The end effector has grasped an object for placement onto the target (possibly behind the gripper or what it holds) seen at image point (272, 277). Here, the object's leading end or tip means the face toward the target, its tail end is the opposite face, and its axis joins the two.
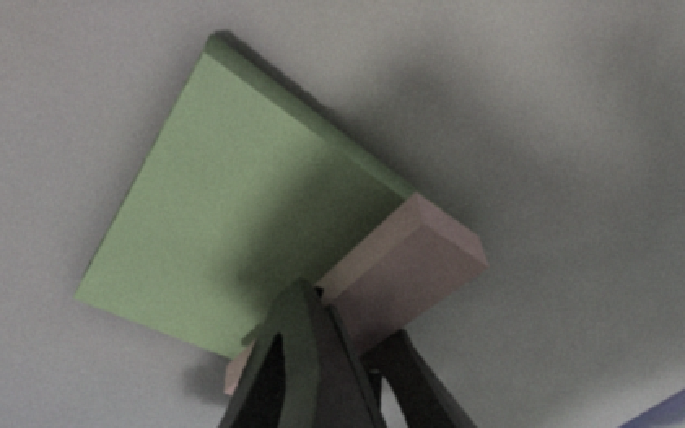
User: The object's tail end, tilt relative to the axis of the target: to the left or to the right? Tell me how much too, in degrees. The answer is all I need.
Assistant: 1° right
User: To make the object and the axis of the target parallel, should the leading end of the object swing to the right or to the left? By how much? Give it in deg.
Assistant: 1° right
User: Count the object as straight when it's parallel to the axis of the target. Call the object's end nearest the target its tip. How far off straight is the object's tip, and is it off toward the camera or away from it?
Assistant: 3°, toward the camera
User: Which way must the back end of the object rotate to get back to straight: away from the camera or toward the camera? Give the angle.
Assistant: Toward the camera, 3°
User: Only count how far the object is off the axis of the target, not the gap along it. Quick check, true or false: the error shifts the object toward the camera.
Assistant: False
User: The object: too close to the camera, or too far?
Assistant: Too far
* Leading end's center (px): (333, 311)
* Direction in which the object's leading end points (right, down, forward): [-0.05, -0.80, 0.59]
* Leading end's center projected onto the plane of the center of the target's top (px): (332, 284)
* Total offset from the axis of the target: 15.8 mm
